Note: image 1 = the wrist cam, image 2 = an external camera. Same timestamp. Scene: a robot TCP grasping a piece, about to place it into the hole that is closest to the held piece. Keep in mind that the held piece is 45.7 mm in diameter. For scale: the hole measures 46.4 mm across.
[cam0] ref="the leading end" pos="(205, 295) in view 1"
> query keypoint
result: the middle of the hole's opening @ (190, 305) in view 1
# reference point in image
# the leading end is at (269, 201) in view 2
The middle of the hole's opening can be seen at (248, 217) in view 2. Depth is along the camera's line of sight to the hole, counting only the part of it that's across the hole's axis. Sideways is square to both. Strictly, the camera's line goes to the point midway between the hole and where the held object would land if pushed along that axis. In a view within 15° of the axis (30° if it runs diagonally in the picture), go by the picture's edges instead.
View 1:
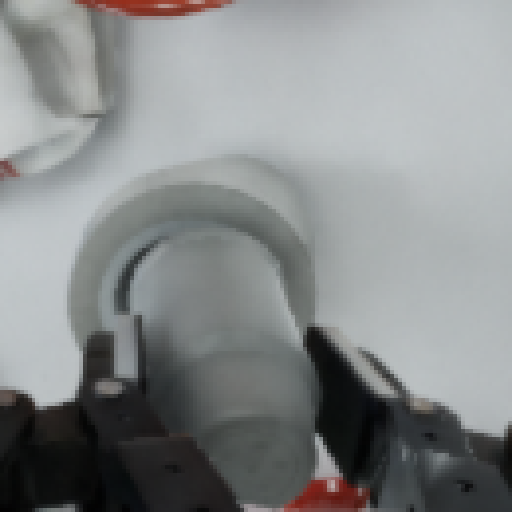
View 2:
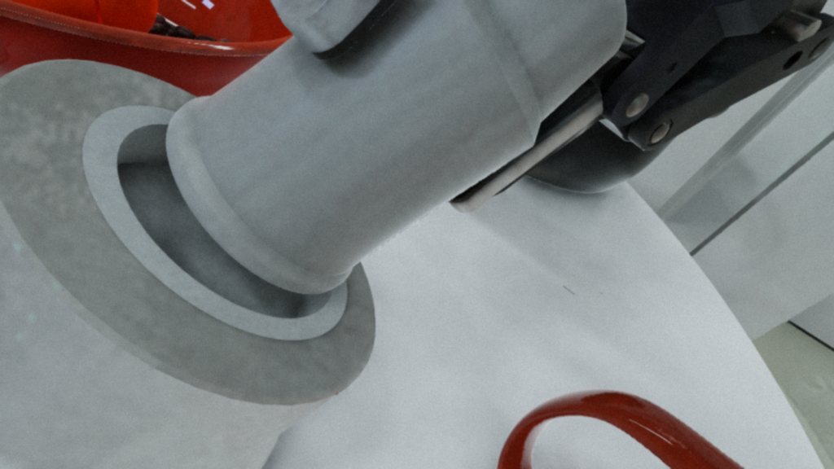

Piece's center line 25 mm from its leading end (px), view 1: (216, 341)
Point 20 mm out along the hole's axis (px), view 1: (195, 334)
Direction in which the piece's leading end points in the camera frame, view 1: [0.03, -0.41, 0.91]
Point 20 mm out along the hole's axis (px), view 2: (319, 152)
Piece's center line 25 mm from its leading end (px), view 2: (362, 132)
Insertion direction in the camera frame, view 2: [-0.77, 0.60, 0.24]
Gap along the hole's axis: 2.8 mm
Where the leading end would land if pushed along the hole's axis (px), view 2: (261, 209)
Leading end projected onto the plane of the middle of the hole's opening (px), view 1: (205, 291)

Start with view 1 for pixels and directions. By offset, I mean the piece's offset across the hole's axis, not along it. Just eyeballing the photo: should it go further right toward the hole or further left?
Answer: It should go further left.

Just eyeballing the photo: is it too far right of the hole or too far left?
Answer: It's too far right.

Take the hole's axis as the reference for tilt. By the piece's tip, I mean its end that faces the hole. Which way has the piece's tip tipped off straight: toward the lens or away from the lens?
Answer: Toward the lens, by 6.3°.

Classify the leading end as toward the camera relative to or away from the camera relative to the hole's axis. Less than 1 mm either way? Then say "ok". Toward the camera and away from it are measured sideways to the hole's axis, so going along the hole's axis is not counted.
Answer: Toward

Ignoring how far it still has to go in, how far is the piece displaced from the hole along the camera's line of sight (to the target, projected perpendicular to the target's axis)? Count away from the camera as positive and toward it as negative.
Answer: -3.5 mm

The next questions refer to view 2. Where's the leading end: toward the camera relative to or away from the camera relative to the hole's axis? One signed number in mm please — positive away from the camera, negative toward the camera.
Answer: 6.3

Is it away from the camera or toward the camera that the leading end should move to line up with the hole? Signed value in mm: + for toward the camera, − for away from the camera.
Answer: 6.3

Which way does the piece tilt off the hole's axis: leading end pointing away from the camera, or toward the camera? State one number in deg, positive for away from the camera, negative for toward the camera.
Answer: 3.9

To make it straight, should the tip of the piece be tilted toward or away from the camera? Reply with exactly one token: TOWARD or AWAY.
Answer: TOWARD
